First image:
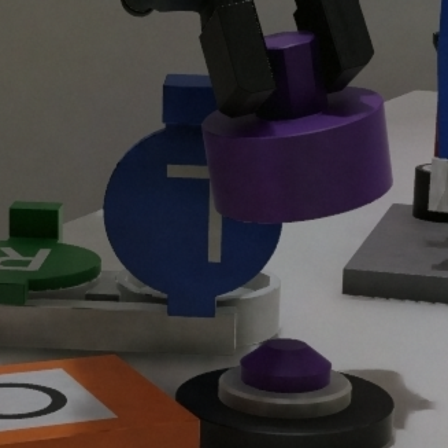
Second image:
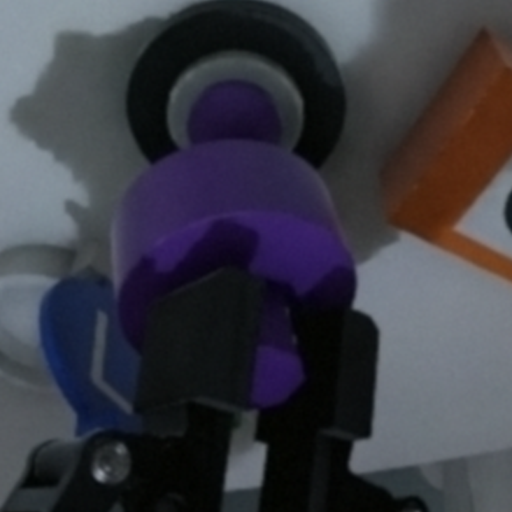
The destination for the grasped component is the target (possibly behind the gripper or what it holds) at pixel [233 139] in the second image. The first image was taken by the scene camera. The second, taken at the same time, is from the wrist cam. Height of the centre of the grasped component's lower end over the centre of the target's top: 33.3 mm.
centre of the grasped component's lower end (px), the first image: (303,193)
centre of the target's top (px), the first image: (286,344)
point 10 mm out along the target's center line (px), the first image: (288,299)
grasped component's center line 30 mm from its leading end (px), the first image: (284,53)
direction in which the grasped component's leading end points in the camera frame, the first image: [0.15, 0.92, 0.36]
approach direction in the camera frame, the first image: [-0.03, 0.96, 0.27]
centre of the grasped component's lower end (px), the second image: (222,229)
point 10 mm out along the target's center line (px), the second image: (231,166)
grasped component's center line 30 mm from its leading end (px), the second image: (251,365)
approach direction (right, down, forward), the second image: [0.08, -0.57, 0.82]
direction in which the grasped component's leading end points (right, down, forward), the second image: [-0.11, -0.63, 0.77]
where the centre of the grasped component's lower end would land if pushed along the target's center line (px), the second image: (230,130)
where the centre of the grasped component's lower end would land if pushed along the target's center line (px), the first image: (296,345)
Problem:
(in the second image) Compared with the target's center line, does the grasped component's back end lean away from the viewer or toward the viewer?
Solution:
away
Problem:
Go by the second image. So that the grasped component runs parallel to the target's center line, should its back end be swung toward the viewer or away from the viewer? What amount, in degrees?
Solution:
toward, 4 deg
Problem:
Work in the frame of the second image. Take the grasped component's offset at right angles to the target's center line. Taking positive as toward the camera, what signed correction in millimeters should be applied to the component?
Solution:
-2.2 mm
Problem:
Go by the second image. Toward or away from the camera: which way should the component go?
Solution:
Away from the camera
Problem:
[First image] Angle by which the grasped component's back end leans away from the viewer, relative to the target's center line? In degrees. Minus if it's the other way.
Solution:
-6
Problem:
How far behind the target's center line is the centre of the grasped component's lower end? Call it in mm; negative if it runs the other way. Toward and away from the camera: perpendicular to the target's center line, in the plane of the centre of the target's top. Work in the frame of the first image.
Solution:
-0.7
